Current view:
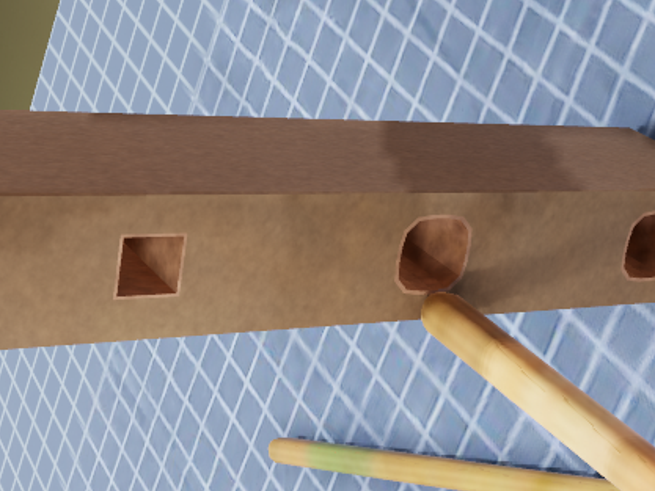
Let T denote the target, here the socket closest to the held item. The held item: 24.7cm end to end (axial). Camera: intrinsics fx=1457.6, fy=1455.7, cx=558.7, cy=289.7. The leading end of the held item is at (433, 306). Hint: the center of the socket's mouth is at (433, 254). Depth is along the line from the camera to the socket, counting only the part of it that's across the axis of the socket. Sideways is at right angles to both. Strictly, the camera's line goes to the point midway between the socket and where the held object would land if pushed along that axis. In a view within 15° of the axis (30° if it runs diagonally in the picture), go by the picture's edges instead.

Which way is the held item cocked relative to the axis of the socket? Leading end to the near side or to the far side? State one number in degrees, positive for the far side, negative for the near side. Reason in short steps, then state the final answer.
Leading end at (433, 306)
50 mm back along its center line: (615, 450)
If it were straight, that would be at (621, 447)
The difference has a component of 3.2 px to the near side
At about 4.53 px/mm, that's 3.2 / 4.53 = 0.7 mm
Its rear end leans asin(0.7 / 50) = 1° that way, so its leading end points to the far side
Answer: 1
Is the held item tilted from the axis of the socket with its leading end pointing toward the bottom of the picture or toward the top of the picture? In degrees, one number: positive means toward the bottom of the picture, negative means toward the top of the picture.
-1
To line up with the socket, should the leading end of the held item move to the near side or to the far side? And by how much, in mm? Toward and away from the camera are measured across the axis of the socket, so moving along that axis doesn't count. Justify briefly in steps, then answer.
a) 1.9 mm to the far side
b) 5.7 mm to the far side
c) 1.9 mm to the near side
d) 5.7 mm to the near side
Leading end at (433, 306), socket at (433, 254)
Gap along the axis ≈ 1.0 mm
Pushed straight in, it lands at (430, 303)
Its miss has a component of 26.5 px to the far side
Scale that way ≈ 4.62 px/mm
Offset = 26.5 / 4.62 = 5.7 mm
Answer: d
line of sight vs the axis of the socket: 40°
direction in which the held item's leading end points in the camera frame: [-0.57, -0.40, 0.72]
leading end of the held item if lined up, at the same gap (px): (437, 257)
